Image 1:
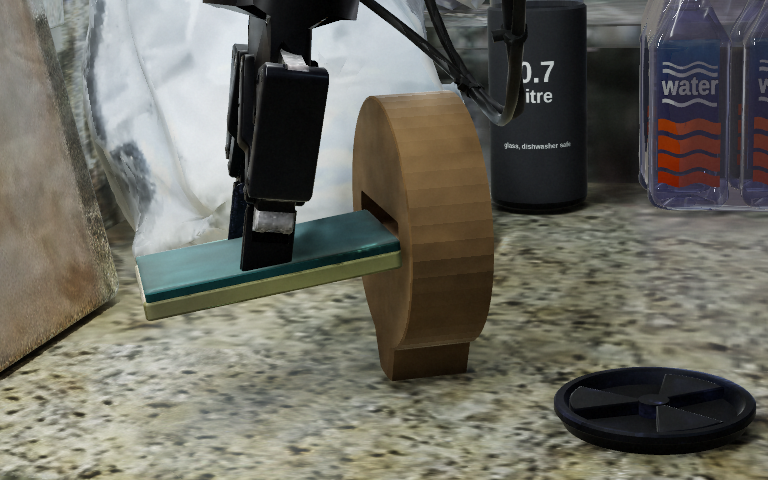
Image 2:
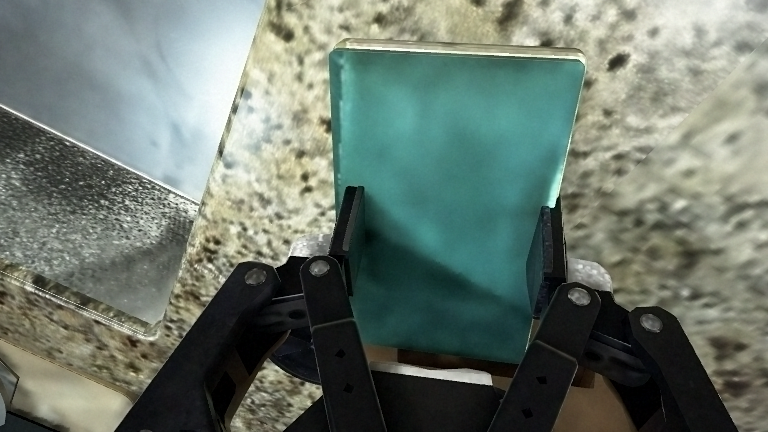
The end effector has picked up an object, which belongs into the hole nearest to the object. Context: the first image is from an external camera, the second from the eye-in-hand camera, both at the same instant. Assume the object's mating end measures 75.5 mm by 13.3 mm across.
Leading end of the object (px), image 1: x=384, y=236
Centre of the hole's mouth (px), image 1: x=379, y=223
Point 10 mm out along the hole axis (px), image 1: x=359, y=225
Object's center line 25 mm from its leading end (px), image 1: x=334, y=247
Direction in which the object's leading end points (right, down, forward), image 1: [0.96, -0.20, 0.18]
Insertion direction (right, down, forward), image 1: [0.97, -0.09, 0.22]
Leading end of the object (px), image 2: x=432, y=342
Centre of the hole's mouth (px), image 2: x=491, y=355
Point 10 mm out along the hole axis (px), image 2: x=494, y=340
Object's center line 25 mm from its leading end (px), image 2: x=435, y=295
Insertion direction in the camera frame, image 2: [0.02, 0.80, 0.60]
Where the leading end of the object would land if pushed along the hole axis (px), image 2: x=431, y=346
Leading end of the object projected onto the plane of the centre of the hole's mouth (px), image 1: x=390, y=235
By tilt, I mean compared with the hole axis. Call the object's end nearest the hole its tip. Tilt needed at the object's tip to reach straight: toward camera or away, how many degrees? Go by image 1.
Away, 2°
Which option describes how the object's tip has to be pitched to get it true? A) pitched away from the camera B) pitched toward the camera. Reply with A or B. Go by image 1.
A
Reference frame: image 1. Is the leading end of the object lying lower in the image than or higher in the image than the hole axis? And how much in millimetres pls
Lower, 6.6 mm
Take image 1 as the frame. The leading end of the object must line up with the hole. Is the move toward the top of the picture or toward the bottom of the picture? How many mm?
Up, 6.6 mm
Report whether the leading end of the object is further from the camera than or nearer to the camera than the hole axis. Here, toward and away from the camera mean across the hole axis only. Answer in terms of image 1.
Nearer
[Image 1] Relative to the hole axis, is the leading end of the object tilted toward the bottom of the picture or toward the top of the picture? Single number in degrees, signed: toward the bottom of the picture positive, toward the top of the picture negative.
-7
